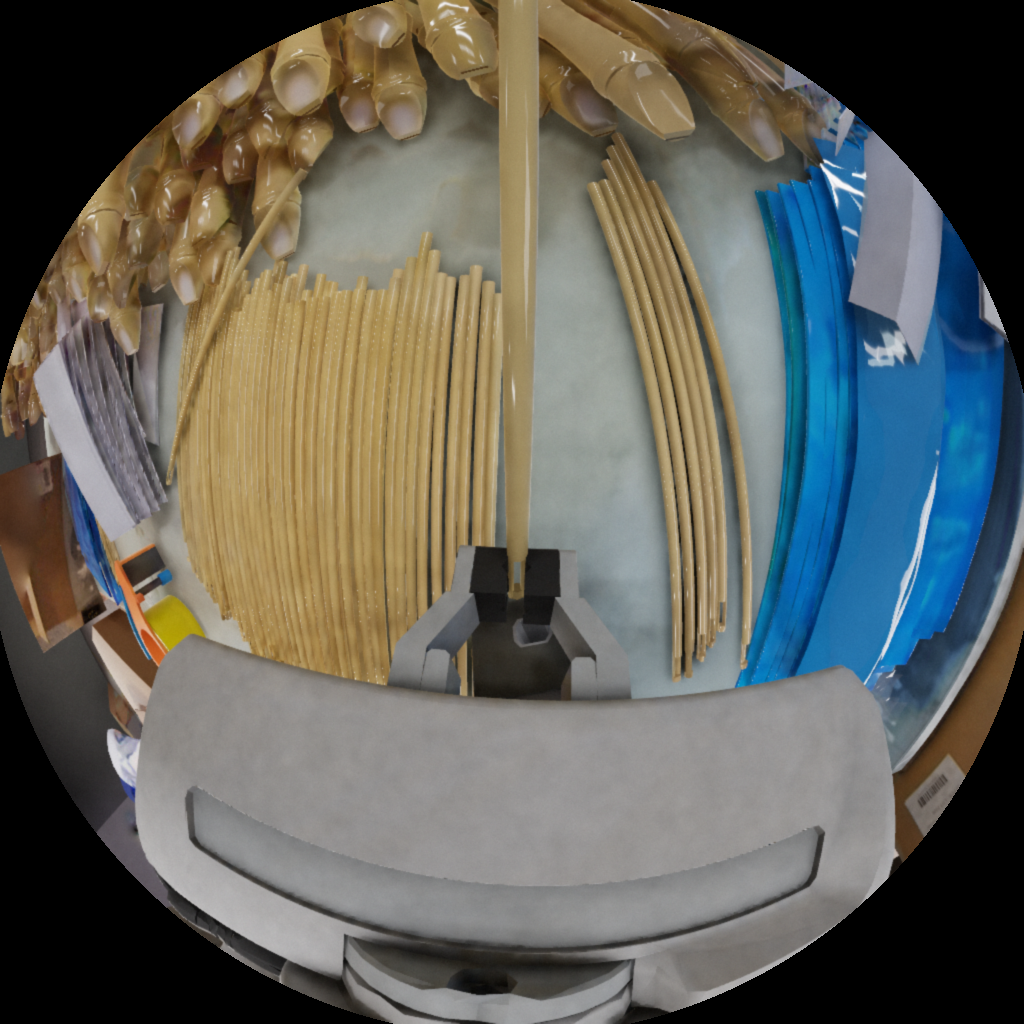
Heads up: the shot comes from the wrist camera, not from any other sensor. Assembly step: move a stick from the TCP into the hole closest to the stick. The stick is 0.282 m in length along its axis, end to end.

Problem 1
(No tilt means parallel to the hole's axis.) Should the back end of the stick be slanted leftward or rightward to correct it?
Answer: It should be slanted leftward.
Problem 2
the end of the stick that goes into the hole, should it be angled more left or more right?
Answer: right
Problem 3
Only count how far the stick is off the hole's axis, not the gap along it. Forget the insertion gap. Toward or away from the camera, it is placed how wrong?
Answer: Too far away from the camera
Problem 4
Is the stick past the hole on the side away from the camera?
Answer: Yes
